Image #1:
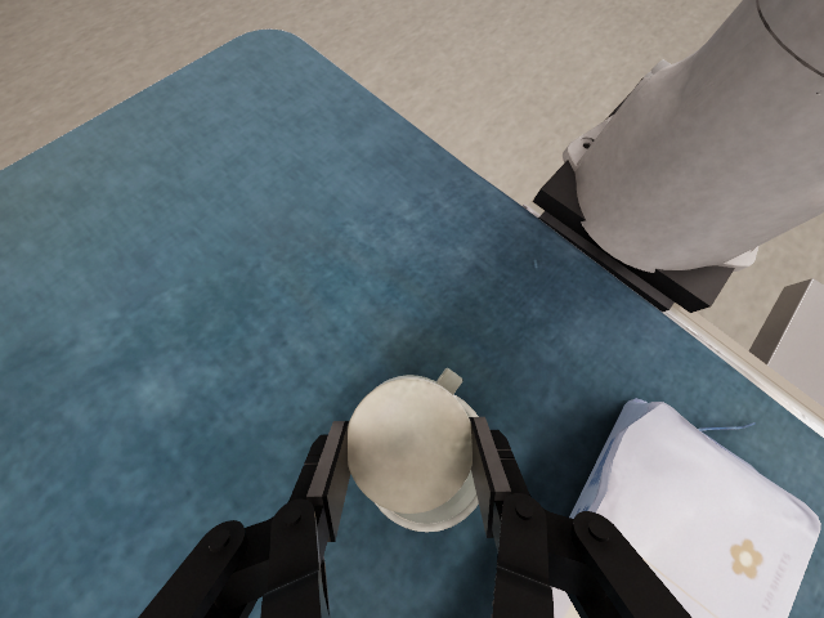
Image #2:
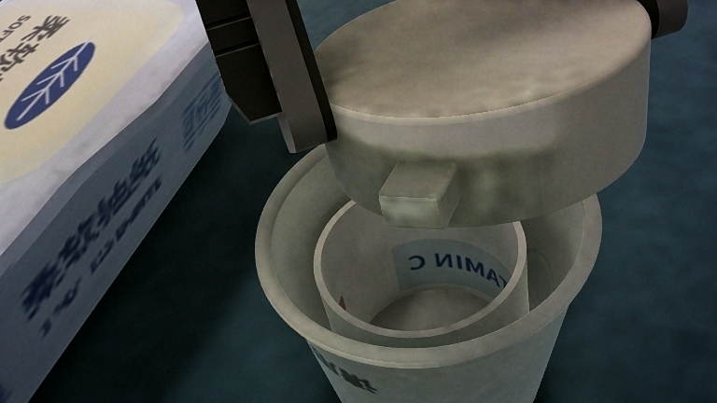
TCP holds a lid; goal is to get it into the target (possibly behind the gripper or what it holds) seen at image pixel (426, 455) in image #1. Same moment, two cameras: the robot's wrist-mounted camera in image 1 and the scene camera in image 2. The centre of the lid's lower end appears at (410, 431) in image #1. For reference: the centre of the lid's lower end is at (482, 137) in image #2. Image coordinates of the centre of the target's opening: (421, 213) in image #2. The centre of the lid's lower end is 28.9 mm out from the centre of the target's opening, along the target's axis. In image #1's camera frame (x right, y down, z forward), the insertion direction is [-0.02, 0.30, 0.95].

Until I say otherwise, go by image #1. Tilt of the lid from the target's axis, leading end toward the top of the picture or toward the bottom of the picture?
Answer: up

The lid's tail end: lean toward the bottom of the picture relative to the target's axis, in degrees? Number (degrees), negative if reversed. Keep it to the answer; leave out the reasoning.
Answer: 12

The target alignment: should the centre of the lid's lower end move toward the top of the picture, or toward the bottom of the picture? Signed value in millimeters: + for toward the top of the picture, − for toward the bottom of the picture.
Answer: -15.2

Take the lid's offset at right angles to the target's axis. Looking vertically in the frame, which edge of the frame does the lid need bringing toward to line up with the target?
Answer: The bottom edge
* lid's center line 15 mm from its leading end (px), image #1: (409, 442)
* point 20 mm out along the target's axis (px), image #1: (429, 462)
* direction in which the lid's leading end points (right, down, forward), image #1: [0.01, 0.10, 0.99]
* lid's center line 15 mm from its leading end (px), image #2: (472, 57)
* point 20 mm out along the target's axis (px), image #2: (409, 142)
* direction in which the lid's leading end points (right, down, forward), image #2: [0.20, 0.82, 0.53]
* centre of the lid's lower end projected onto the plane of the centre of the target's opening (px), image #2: (491, 247)
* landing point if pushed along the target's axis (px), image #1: (409, 426)
